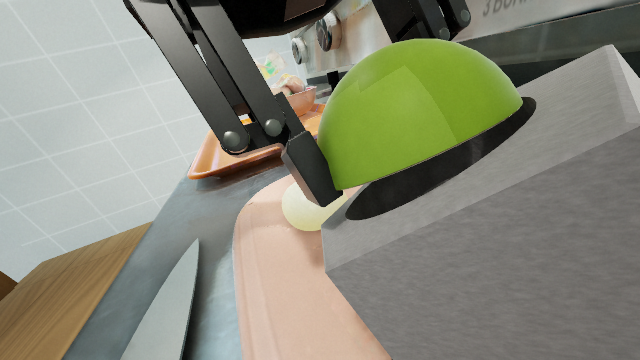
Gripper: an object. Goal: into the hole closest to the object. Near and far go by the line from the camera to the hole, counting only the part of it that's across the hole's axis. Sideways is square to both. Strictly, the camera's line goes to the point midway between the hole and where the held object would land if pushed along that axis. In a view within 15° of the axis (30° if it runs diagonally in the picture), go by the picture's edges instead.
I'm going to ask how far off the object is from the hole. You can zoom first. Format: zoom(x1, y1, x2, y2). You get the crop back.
zoom(280, 0, 640, 360)
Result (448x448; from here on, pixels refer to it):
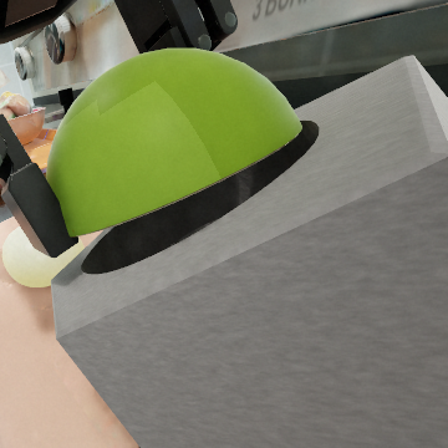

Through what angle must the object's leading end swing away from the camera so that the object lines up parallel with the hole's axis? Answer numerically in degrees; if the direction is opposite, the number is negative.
-1

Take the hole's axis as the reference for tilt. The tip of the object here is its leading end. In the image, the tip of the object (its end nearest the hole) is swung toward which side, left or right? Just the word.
left

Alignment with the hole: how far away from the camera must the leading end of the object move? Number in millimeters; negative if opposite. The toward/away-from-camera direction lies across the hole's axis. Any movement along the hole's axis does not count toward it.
0

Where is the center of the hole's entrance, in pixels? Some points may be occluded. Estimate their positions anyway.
(170, 204)

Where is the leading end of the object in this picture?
(153, 187)

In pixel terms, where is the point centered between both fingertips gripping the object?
(135, 183)

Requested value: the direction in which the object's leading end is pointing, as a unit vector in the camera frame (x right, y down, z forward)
[0.47, 0.88, 0.08]

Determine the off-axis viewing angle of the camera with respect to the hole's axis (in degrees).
78 deg

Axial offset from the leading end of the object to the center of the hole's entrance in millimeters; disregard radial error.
6 mm

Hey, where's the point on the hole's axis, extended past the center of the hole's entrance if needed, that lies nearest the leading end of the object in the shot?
(156, 185)

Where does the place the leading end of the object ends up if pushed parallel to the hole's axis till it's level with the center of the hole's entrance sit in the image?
(168, 205)

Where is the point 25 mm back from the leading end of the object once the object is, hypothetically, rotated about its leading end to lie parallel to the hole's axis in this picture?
(92, 109)

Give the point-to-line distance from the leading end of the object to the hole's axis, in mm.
1 mm
